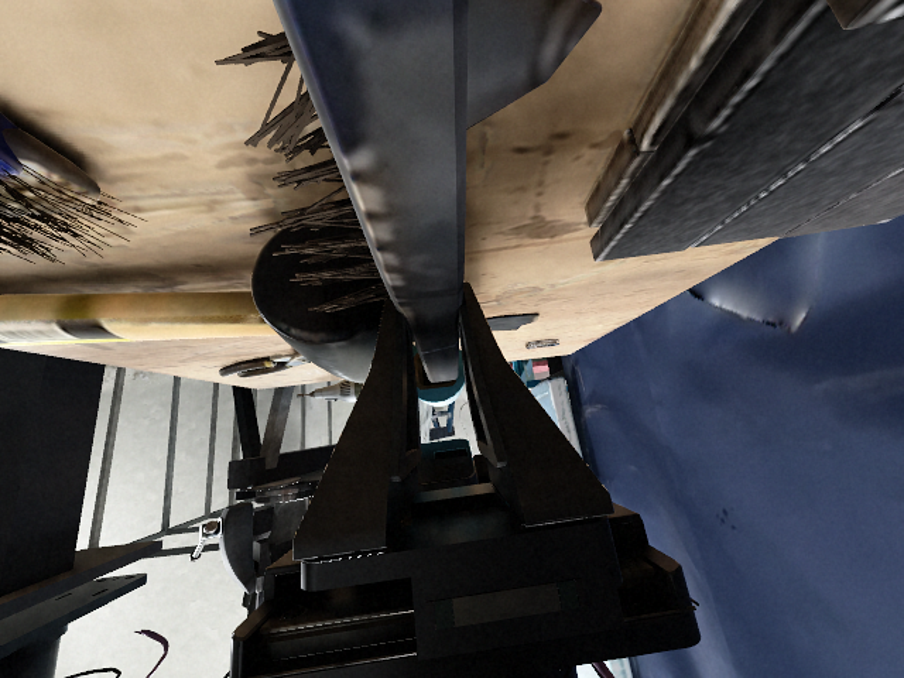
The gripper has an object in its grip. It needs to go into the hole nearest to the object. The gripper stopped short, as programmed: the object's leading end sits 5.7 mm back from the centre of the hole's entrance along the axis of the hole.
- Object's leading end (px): (442, 368)
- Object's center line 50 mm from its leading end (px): (437, 343)
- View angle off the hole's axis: 10 degrees
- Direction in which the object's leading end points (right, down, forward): [0.02, 0.35, 0.94]
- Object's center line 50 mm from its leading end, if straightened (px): (439, 353)

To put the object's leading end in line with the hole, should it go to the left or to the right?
Left

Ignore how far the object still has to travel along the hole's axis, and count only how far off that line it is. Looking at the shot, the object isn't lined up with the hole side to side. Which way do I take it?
Left

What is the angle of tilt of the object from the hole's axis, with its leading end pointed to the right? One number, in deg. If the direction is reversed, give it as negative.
1

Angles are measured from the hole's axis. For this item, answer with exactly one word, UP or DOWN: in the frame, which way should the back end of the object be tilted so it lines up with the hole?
DOWN

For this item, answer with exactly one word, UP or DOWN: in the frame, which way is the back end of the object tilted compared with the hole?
UP

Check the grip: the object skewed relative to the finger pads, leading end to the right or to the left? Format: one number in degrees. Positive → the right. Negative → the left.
0
